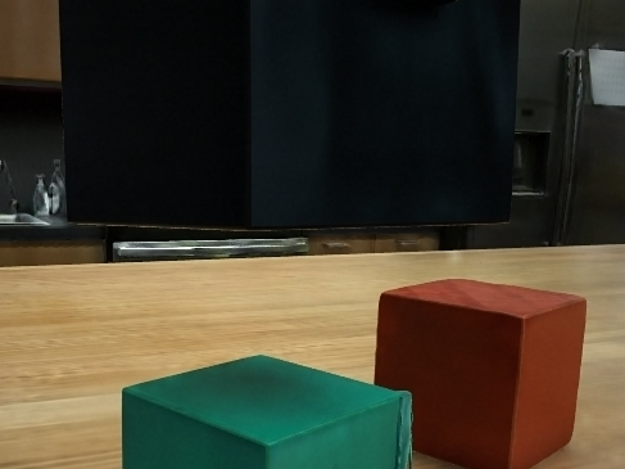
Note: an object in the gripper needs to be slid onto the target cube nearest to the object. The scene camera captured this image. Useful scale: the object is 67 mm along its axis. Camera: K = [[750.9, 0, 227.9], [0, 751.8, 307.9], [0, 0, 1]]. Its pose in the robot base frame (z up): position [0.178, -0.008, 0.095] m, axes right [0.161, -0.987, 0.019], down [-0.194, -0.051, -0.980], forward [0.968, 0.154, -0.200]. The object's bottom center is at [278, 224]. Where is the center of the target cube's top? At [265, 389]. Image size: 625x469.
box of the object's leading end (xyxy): [65, 219, 512, 232]
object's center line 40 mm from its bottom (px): [279, 24]
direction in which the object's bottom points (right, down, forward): [0.01, 0.99, 0.14]
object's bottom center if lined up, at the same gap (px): [270, 224]
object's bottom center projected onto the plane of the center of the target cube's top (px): [273, 386]

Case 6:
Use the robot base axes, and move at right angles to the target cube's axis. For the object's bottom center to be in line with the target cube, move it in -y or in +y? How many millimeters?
+y, 1.4 mm

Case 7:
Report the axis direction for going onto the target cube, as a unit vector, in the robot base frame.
[0.00, 0.00, -1.00]

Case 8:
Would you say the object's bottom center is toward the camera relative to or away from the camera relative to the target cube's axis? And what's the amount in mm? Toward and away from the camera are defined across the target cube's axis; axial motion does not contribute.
away, 1.8 mm

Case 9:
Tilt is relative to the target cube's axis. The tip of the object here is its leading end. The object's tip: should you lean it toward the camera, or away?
away

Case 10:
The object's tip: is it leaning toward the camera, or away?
toward

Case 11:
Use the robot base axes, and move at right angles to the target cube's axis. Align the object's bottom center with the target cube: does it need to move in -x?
yes

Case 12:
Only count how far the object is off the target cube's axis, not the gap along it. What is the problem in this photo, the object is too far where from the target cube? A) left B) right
B

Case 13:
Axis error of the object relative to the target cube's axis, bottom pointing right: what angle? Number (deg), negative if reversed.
+1.6

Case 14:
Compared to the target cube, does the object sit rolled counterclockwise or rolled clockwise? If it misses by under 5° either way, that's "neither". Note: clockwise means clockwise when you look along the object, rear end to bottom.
clockwise

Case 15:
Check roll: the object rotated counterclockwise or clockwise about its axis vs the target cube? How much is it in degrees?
clockwise, 8.4°
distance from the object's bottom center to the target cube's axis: 2.4 mm
